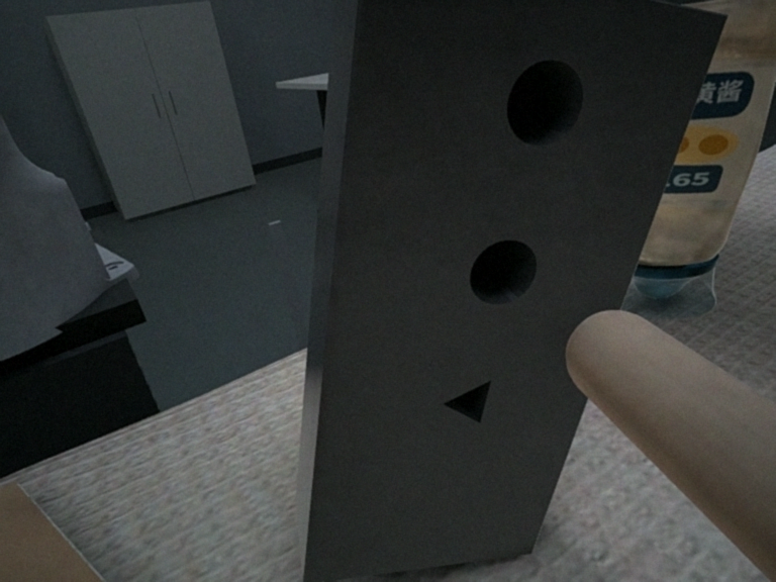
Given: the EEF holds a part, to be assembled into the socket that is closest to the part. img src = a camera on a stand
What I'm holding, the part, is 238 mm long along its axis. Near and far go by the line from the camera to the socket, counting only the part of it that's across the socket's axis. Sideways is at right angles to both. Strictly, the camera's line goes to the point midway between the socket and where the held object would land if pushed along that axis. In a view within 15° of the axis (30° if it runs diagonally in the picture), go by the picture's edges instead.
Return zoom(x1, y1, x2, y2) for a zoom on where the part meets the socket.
zoom(306, 80, 776, 550)
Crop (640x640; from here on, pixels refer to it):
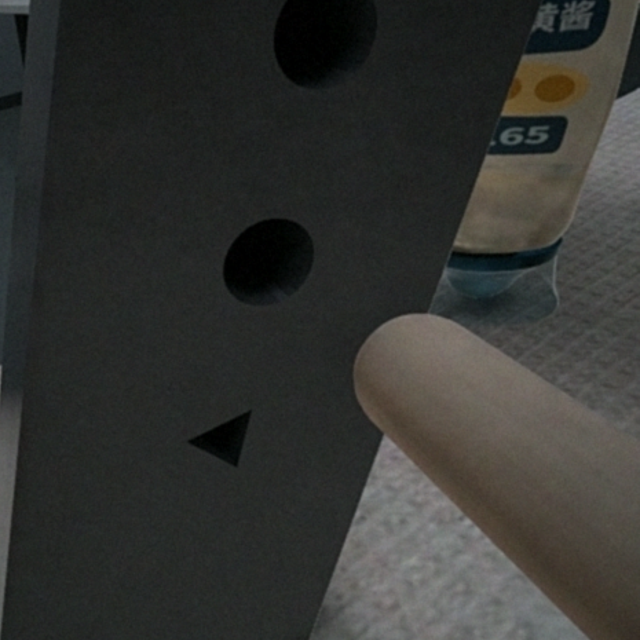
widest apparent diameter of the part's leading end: 102 px
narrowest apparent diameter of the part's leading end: 75 px
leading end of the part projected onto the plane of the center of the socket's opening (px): (277, 254)
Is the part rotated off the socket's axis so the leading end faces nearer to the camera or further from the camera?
further
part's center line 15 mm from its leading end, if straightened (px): (477, 429)
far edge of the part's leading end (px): (419, 379)
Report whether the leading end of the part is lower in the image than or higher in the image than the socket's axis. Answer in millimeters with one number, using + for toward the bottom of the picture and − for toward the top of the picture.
-2.0
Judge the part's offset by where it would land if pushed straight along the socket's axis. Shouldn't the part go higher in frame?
No
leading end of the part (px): (392, 355)
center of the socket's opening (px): (269, 263)
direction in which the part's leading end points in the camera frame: [-0.23, -0.38, 0.89]
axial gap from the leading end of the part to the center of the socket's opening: 32.4 mm
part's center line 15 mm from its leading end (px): (478, 423)
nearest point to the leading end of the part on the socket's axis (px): (381, 366)
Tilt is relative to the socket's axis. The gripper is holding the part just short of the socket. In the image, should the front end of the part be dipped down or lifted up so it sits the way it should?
up
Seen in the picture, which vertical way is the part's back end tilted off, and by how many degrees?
Up, 2°
